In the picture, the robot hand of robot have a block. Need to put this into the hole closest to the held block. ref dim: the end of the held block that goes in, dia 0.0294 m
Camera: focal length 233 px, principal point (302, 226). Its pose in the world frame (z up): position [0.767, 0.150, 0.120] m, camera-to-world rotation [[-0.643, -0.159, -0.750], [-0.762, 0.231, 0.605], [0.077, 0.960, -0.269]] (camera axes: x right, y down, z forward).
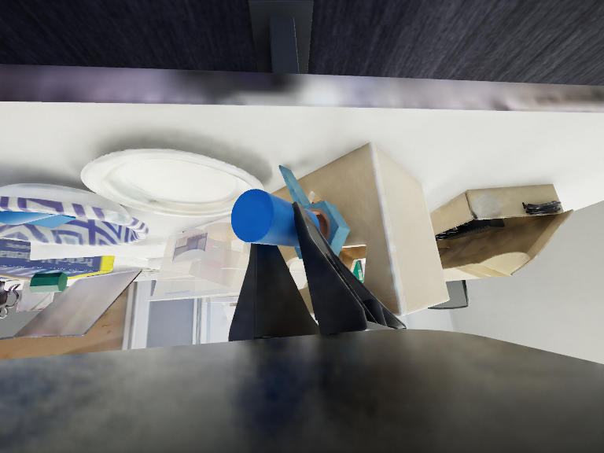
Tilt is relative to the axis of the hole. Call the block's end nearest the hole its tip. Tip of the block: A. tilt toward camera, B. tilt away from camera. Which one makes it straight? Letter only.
A

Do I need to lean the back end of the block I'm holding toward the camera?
No.

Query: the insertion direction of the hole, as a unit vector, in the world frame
[-1.00, 0.00, 0.00]

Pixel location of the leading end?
(302, 228)

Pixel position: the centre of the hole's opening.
(311, 230)

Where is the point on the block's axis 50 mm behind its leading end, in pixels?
(262, 218)

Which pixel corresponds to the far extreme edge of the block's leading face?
(286, 224)

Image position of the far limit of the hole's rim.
(297, 227)

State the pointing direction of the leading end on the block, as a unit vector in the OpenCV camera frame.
[0.45, 0.12, 0.88]

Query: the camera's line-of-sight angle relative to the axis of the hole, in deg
39°

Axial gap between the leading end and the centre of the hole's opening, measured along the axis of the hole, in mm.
11.6 mm

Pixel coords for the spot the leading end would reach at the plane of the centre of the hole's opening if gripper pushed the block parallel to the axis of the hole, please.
(311, 230)
